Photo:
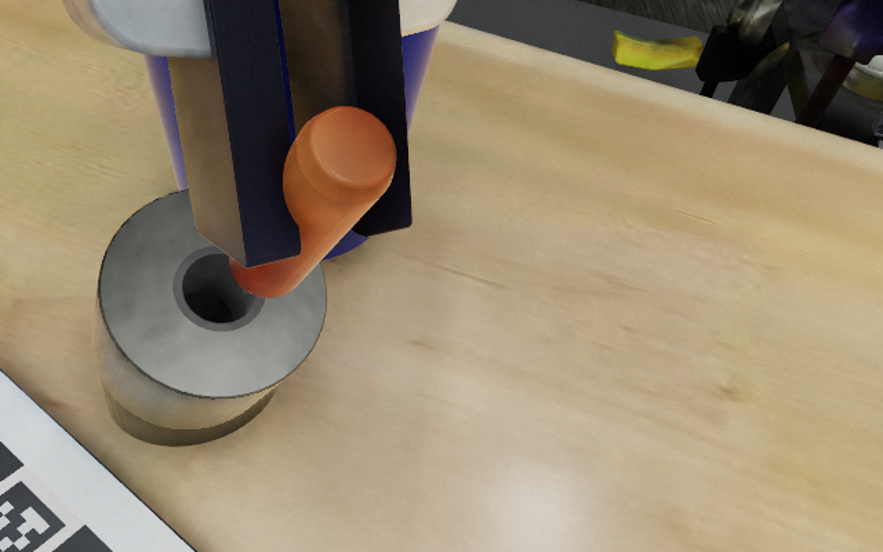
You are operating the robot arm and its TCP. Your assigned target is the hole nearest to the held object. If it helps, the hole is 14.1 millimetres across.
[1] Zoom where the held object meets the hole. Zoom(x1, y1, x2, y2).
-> zoom(100, 90, 440, 430)
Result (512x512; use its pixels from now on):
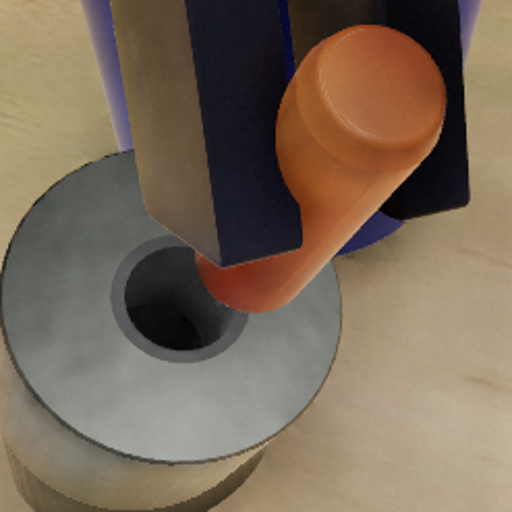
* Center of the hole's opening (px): (182, 297)
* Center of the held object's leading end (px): (251, 261)
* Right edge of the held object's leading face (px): (305, 270)
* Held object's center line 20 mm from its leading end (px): (302, 192)
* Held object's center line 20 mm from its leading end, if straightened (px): (300, 189)
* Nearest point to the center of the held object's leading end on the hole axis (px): (224, 224)
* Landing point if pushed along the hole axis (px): (204, 328)
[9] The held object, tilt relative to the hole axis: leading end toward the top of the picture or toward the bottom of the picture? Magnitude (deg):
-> Up, 1°
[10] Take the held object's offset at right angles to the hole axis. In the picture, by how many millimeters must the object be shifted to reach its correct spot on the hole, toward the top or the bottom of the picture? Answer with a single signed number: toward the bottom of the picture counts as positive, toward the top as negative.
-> -3.7 mm
